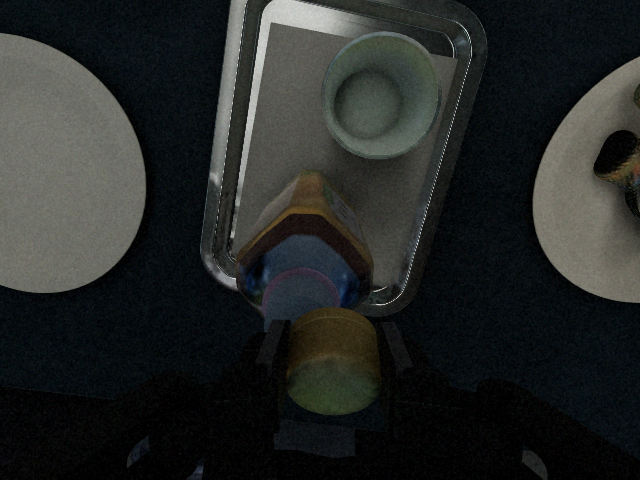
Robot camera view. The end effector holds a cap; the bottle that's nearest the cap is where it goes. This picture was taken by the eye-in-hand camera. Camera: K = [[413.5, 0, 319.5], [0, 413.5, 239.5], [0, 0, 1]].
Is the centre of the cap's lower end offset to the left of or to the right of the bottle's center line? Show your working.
Leading end at [332, 339], bottle at [298, 327]
Gap along the axis ≈ 8.9 mm
Pushed straight on, it lands at [332, 327]
Its miss has a component of 33.4 px to the right
Scale that way ≈ 2.58 px/mm
Offset = 33.4 / 2.58 = 12.9 mm
Answer: Right

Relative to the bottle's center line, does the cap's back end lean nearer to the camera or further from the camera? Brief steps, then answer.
If it were straight, the cap would be seen about 30° from end-on
It's seen about 47° from end-on
Its back end leans 47 - 30 = 17° further from the camera, so its leading end points nearer to the camera
Answer: Further

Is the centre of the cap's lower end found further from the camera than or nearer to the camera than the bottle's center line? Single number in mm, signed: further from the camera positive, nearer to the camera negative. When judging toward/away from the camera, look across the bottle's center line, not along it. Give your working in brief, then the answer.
Leading end at [332, 339], bottle at [298, 327]
Gap along the axis ≈ 8.9 mm
Pushed straight on, it lands at [332, 327]
Its miss has a component of 2.3 px nearer to the camera
Scale that way ≈ 2.33 px/mm
Offset = 2.3 / 2.33 = 1.0 mm
Answer: -1.0
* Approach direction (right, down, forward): [0.02, -0.28, 0.96]
